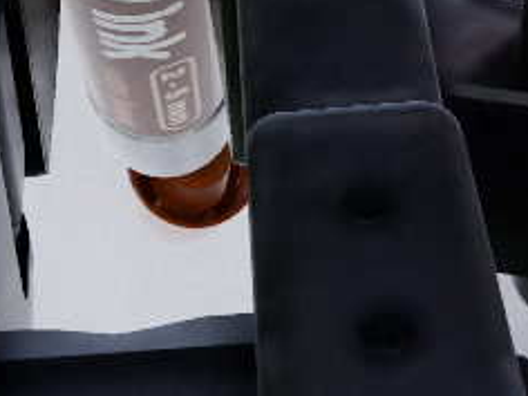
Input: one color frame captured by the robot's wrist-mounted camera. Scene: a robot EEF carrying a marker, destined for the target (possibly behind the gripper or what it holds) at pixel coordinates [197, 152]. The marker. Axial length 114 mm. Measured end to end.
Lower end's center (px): (165, 111)
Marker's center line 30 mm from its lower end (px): (150, 32)
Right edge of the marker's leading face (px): (234, 109)
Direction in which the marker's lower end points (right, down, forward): [0.11, 0.38, 0.92]
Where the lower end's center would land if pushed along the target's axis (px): (165, 114)

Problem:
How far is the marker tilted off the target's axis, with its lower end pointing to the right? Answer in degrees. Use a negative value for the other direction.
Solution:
7

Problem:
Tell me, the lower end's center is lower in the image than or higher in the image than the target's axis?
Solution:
Higher

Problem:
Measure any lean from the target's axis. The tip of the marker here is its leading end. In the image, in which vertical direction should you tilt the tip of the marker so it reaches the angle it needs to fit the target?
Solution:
Up

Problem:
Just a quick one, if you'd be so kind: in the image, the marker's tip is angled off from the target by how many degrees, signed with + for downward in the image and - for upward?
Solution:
+3°

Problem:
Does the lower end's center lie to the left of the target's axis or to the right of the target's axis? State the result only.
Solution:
Left

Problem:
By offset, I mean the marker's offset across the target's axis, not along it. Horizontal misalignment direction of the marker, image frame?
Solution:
left
